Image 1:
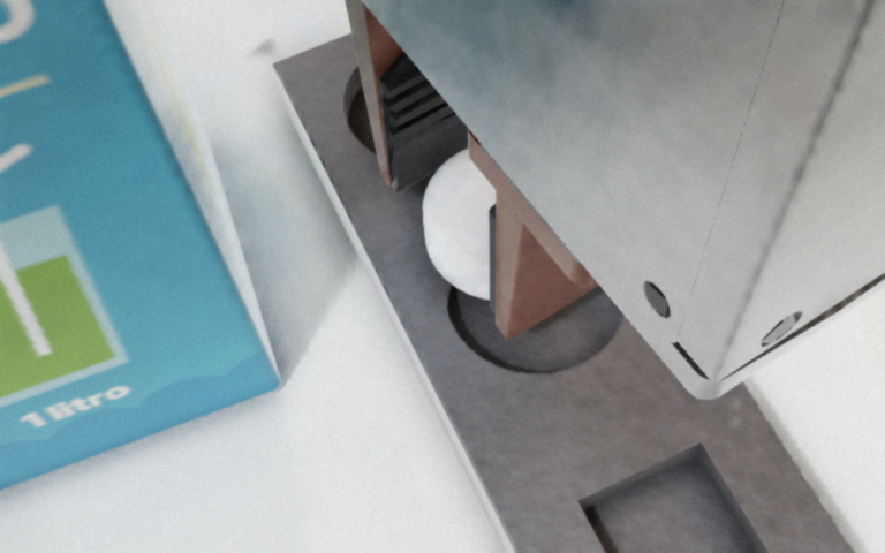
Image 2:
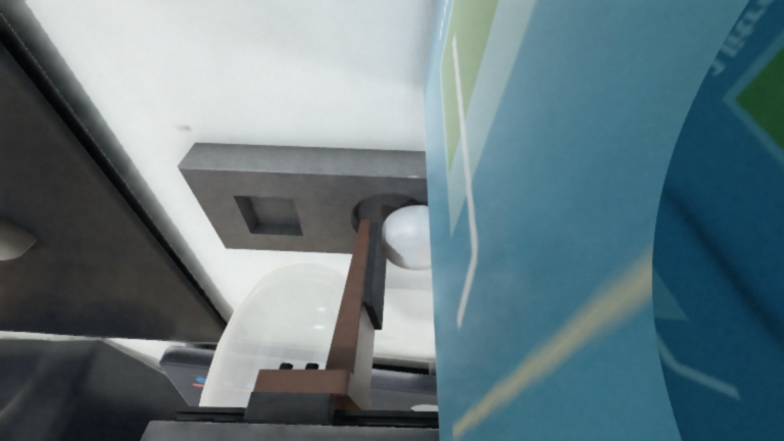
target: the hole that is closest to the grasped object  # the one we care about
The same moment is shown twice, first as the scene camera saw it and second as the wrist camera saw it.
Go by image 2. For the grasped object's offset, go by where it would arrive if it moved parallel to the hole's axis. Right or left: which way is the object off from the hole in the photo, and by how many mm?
Right, 12 mm

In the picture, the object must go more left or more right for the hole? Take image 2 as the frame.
More left

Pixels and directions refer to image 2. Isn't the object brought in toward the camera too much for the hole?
Yes

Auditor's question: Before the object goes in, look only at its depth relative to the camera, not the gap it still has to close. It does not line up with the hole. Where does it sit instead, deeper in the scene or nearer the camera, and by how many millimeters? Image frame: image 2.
Nearer the camera, 1 mm
